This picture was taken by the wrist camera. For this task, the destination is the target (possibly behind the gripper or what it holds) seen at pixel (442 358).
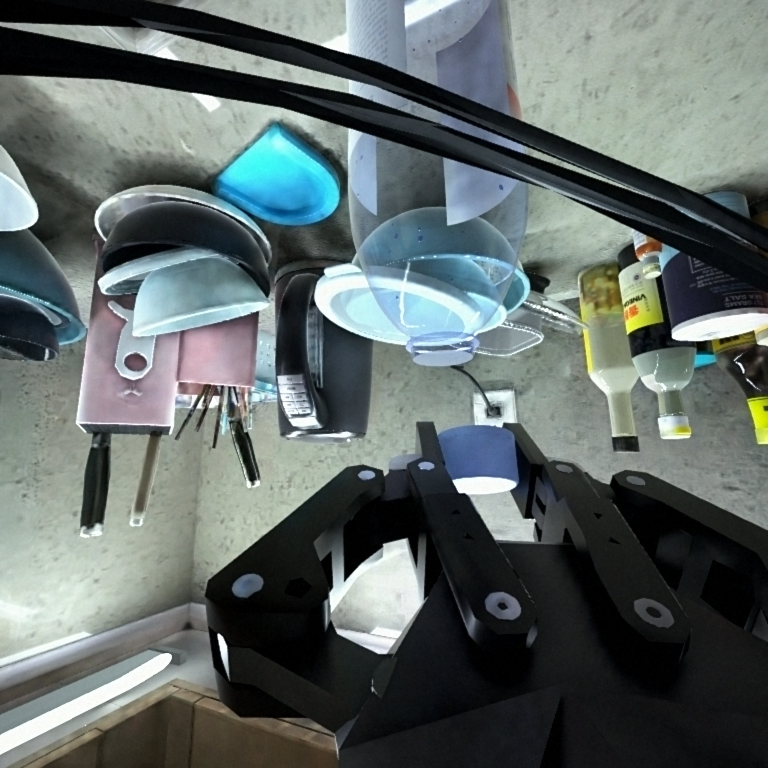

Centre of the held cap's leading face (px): [473, 438]
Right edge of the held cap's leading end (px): [514, 436]
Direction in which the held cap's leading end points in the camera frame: [0.02, -0.89, 0.45]
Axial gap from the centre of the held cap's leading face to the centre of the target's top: 33 mm
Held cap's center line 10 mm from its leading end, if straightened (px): [475, 464]
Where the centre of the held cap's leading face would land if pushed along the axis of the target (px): [468, 355]
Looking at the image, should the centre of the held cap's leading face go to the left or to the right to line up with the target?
Left
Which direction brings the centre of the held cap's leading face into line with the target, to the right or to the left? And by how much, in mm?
11 mm left
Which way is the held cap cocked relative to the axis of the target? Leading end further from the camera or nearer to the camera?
Further
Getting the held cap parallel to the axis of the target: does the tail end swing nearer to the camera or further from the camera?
Further
